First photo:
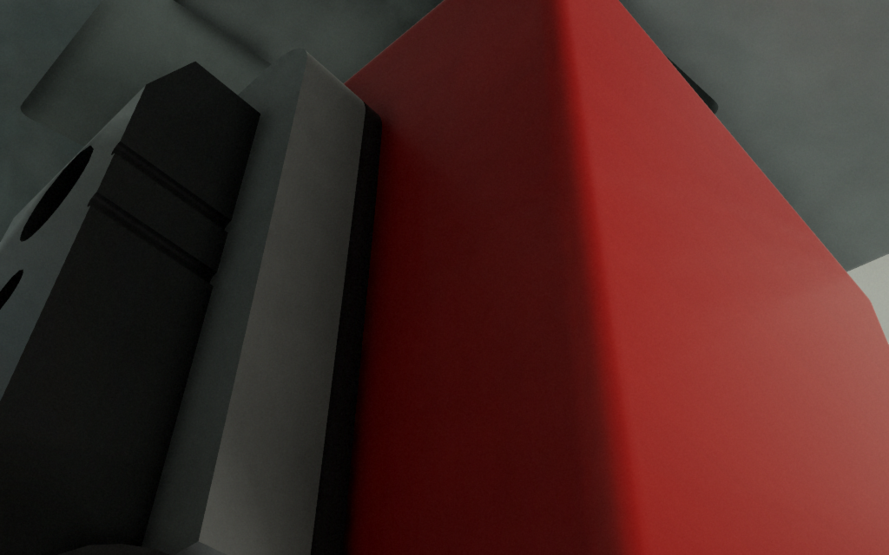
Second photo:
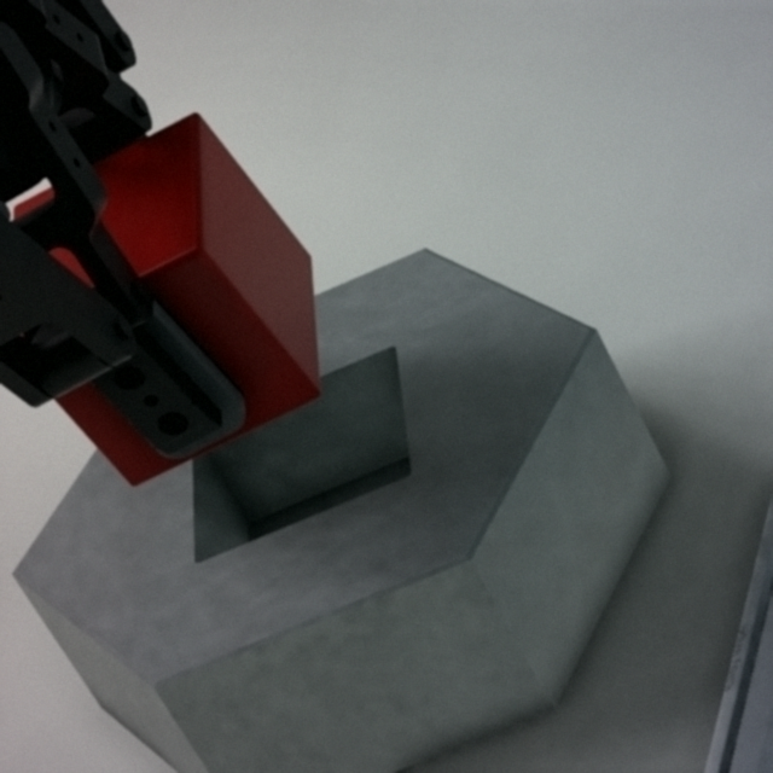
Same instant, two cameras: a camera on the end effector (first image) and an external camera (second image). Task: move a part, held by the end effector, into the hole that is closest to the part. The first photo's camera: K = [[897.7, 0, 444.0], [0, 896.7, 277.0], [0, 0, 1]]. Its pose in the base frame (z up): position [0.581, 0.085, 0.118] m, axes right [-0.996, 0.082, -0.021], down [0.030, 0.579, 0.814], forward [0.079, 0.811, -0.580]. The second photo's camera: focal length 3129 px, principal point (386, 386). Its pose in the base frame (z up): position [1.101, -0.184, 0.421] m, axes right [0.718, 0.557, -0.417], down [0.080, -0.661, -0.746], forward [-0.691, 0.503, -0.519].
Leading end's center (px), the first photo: (500, 278)
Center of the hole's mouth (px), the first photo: (365, 110)
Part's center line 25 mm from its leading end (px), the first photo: (505, 516)
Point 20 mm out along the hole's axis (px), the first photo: (349, 262)
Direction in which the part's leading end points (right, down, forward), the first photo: [0.03, -0.71, 0.70]
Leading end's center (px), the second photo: (224, 371)
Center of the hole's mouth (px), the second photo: (297, 452)
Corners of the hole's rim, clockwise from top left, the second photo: (191, 430), (395, 344), (411, 474), (194, 564)
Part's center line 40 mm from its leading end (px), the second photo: (127, 255)
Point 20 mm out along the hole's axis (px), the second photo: (259, 386)
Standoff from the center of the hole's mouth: 20.1 mm
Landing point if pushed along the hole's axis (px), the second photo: (263, 437)
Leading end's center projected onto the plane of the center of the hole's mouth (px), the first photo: (497, 125)

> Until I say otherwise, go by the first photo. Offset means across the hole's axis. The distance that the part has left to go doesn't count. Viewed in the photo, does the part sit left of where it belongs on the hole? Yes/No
No

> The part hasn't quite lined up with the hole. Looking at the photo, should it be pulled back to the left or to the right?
It should be pulled back to the left.

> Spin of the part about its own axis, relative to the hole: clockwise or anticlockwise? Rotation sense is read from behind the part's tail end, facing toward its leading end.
Clockwise

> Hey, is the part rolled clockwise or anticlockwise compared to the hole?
Clockwise

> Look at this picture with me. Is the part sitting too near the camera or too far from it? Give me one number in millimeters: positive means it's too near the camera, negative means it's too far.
-1.4 mm

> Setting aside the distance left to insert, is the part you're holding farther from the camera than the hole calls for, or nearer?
Farther

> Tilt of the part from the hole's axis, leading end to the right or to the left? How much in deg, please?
Right, 1°

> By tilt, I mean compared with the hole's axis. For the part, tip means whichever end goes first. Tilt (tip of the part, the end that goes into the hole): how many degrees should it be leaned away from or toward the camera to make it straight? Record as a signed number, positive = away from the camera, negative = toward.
-9°
